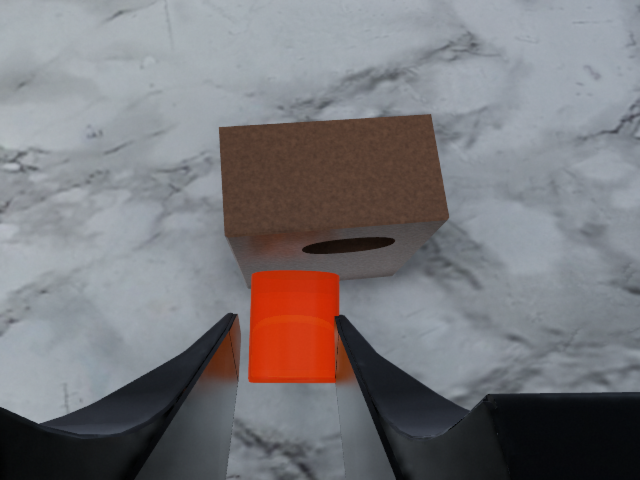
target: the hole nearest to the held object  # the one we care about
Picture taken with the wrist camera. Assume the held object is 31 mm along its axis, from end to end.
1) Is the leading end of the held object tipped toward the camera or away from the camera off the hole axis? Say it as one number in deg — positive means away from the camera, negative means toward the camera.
+1
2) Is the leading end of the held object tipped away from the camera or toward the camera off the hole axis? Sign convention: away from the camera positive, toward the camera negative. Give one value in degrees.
+1
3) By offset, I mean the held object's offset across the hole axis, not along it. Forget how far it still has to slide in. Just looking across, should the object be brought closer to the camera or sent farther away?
closer
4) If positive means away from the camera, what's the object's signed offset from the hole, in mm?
+3.1 mm
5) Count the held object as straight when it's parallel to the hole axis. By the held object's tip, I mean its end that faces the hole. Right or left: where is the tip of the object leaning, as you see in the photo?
right
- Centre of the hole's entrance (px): [348, 245]
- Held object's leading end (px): [295, 275]
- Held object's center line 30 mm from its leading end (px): [293, 379]
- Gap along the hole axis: 6.5 mm
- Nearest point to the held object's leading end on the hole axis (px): [351, 267]
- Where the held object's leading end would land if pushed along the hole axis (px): [293, 254]
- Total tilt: 6°
